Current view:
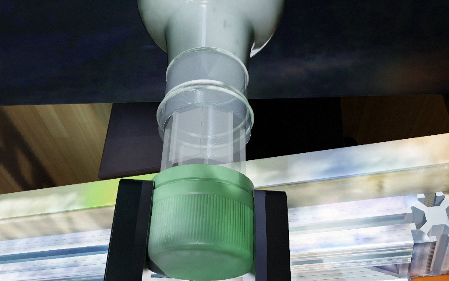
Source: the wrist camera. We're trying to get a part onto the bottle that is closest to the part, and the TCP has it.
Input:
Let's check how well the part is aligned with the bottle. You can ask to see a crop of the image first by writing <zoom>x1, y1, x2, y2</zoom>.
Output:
<zoom>90, 91, 280, 281</zoom>
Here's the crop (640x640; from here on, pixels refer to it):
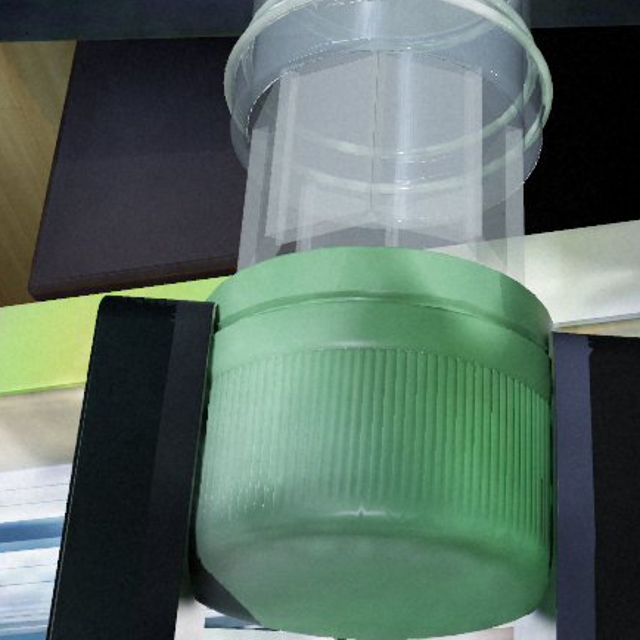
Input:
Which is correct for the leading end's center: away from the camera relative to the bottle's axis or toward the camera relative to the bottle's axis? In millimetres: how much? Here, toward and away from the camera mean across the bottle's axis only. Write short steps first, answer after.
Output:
Leading end at (377, 330), bottle at (379, 293)
Gap along the axis ≈ 3.0 mm
Pushed straight on, it lands at (379, 294)
Its miss has a component of 1.6 px away from the camera
Scale that way ≈ 7.4 px/mm
Offset = 1.6 / 7.4 = 0.2 mm
Answer: away, 0.2 mm
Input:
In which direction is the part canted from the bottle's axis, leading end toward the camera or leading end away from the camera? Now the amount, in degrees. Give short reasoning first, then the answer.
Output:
Leading end at (377, 330)
10 mm back along its center line: (371, 464)
If it were straight, that would be at (371, 459)
The difference has a component of 5.0 px away from the camera
At about 6.65 px/mm, that's 5.0 / 6.65 = 0.8 mm
Its back end leans asin(0.8 / 10) = 5° that way, so its leading end points toward the camera
Answer: toward, 5 degrees
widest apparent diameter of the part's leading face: 354 px
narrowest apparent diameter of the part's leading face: 158 px
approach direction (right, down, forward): [0.01, -0.80, 0.60]
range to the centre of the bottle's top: 11.5 cm
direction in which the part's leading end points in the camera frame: [0.01, -0.85, 0.53]
